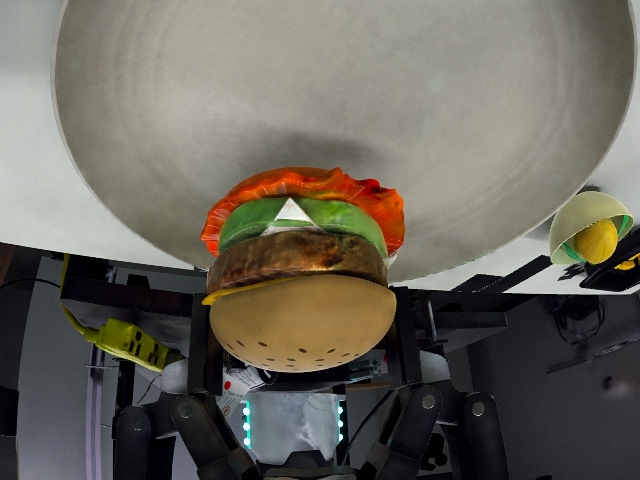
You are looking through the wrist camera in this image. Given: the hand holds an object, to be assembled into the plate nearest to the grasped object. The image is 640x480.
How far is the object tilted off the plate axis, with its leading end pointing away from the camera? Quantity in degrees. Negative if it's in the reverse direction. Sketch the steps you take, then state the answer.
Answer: Leading end at (300,217)
50 mm back along its center line: (304,331)
If it were straight, that would be at (304,332)
The difference has a component of 0.6 px closer to the camera
At about 0.72 px/mm, that's 0.6 / 0.72 = 0.8 mm
Its rear end leans asin(0.8 / 50) = 1° that way, so its leading end points farther from the camera
Answer: +1

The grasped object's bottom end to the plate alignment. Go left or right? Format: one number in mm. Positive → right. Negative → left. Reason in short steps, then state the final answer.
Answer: Leading end at (300,217), plate at (366,175)
Gap along the axis ≈ 7.2 mm
Pushed straight in, it lands at (300,204)
Its miss has a component of 68.5 px left
Scale that way ≈ 2.36 px/mm
Offset = 68.5 / 2.36 = 29.0 mm
Answer: +29.0

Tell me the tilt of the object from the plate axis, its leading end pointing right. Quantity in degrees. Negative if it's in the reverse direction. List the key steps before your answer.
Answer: Leading end at (300,217)
50 mm back along its center line: (304,331)
If it were straight, that would be at (304,332)
The difference has a component of 0.5 px right
At about 2.72 px/mm, that's 0.5 / 2.72 = 0.2 mm
Its rear end leans asin(0.2 / 50) = 0° that way
Answer: 0

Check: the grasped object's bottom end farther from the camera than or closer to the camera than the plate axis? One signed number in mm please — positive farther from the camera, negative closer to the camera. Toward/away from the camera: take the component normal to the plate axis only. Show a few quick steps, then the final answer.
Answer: Leading end at (300,217), plate at (366,175)
Gap along the axis ≈ 7.2 mm
Pushed straight in, it lands at (300,204)
Its miss has a component of 22.4 px farther from the camera
Scale that way ≈ 1.45 px/mm
Offset = 22.4 / 1.45 = 15.4 mm
Answer: +15.4

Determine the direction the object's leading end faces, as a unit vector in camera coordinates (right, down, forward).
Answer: [-0.05, -0.86, 0.51]
